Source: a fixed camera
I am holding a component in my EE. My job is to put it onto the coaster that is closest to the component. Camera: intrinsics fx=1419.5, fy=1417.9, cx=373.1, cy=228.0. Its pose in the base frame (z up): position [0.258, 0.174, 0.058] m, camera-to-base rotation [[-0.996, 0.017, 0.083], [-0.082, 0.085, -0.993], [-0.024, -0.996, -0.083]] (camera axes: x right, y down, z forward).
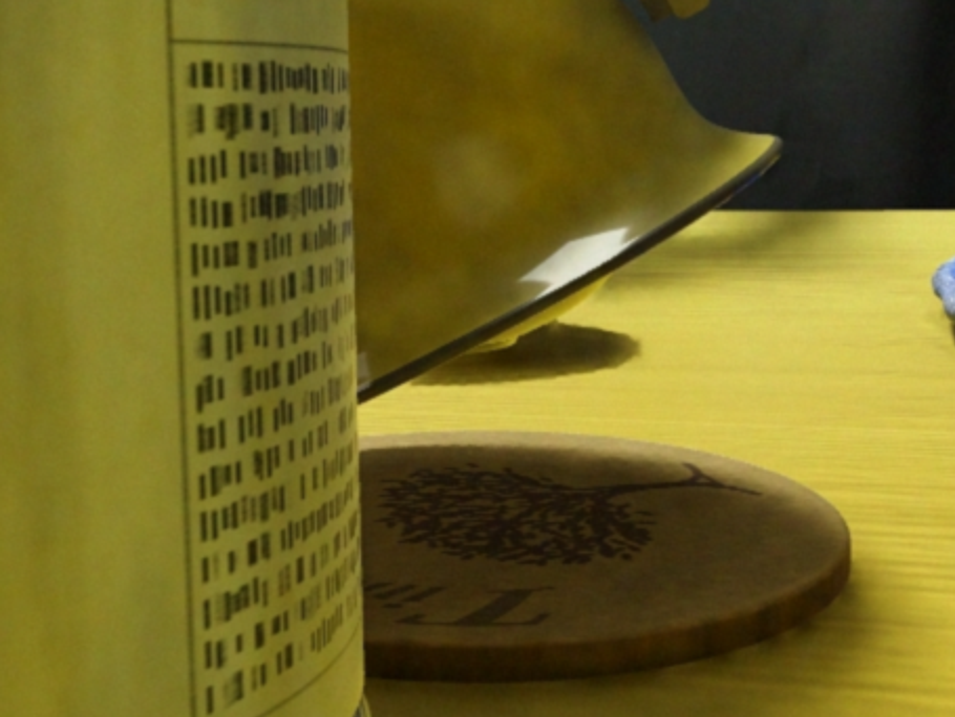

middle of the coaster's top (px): (475, 509)
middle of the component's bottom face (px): (465, 307)
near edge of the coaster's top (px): (479, 643)
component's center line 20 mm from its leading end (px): (394, 172)
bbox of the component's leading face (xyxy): [156, 147, 786, 480]
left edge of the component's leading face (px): (165, 461)
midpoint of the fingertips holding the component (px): (407, 144)
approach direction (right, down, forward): [0.02, 1.00, 0.08]
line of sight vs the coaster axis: 74°
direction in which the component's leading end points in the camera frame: [0.46, 0.89, 0.02]
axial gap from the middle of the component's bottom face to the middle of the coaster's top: 27 mm
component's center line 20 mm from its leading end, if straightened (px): (462, 155)
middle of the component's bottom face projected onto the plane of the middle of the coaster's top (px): (469, 509)
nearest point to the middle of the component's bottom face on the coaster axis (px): (472, 307)
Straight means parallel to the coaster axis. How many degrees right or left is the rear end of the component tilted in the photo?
26° left.
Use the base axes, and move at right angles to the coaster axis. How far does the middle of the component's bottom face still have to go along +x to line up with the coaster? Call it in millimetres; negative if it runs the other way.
-1
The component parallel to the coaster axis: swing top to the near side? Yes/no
yes
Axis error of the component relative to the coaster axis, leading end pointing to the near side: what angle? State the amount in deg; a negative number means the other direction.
2
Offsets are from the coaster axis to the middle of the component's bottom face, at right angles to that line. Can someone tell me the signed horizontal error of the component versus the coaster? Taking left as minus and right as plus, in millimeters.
-1 mm
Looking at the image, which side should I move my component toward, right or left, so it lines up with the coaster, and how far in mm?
Right, 1 mm
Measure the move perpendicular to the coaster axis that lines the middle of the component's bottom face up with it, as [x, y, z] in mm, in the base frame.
[-0.9, -0.1, 0.0]
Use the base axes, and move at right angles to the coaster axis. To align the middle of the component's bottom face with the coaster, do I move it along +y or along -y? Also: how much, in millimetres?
0 mm
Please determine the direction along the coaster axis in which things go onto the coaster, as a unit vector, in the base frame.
[0.00, 0.00, -1.00]
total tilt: 27°
